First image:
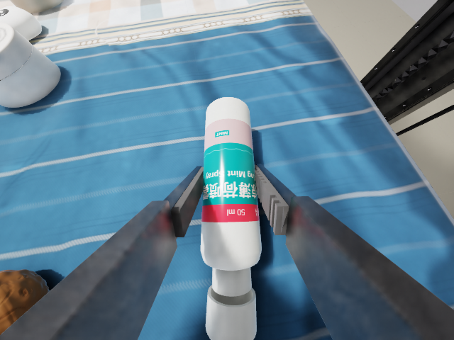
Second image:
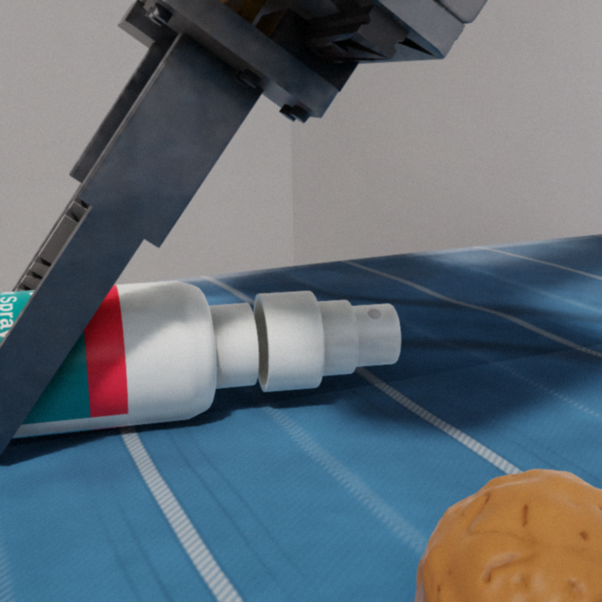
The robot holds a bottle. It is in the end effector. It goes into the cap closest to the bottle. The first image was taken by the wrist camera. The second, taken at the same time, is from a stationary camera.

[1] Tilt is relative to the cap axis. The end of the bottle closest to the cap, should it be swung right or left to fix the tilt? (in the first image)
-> It should be swung left.
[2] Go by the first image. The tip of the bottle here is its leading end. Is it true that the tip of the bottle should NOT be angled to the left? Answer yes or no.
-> no
